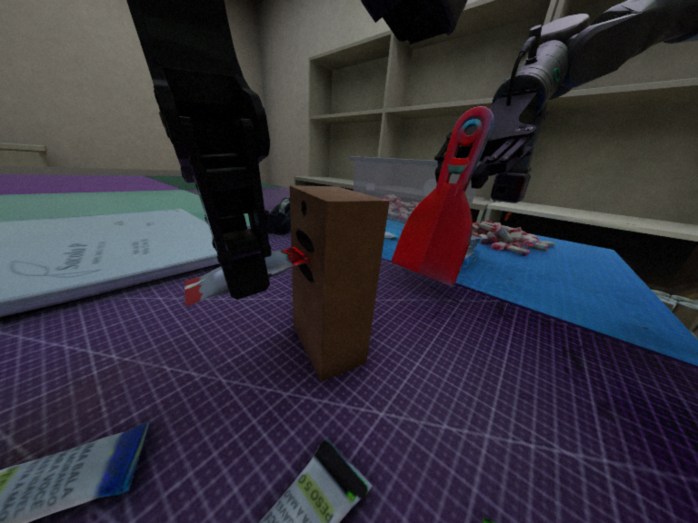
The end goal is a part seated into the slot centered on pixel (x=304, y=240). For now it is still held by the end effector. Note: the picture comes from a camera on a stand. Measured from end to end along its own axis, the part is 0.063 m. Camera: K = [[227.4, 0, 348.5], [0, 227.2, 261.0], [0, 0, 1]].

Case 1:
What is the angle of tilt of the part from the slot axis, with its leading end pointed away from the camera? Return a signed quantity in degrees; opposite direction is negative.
0

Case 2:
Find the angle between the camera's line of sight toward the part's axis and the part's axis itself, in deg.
74 degrees

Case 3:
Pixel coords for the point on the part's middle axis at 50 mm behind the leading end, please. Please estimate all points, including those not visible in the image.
(213, 283)

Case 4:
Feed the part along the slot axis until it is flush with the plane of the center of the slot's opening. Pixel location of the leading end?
(304, 252)

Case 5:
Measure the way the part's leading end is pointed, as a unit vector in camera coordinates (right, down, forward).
[0.83, -0.33, 0.45]

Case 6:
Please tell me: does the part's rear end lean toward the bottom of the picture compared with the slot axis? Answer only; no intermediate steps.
yes

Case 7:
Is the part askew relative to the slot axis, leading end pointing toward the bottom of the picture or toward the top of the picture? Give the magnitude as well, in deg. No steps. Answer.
up, 12 degrees

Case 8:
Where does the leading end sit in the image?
(302, 253)

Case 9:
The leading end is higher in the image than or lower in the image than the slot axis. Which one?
lower

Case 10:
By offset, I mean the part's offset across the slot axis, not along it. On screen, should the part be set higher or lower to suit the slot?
higher

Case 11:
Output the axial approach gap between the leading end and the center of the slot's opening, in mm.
1.3 mm
